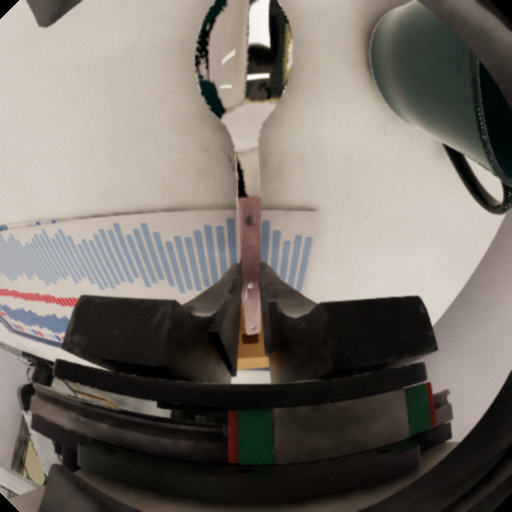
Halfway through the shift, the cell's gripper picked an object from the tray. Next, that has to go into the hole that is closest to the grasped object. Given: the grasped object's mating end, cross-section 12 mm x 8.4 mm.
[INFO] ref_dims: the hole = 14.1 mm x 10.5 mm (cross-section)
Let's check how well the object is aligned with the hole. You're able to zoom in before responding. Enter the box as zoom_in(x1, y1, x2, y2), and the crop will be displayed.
zoom_in(200, 270, 300, 370)
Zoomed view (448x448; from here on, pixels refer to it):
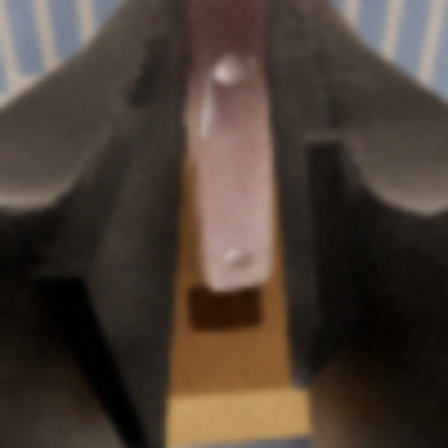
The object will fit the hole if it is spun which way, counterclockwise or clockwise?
clockwise
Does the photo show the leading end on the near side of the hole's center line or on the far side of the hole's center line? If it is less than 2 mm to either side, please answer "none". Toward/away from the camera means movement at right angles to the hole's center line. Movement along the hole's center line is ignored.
none
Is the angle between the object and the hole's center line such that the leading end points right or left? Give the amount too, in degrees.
right, 1°
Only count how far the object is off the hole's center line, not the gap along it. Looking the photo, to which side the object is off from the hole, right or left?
Right
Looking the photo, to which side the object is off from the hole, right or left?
Right
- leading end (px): (235, 276)
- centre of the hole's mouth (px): (225, 306)
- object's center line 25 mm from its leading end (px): (232, 190)
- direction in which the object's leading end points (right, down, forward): [0.01, 0.79, 0.61]
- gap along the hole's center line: 10.4 mm
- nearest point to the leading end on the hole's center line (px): (224, 278)
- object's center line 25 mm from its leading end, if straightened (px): (234, 196)
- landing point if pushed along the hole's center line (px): (235, 305)
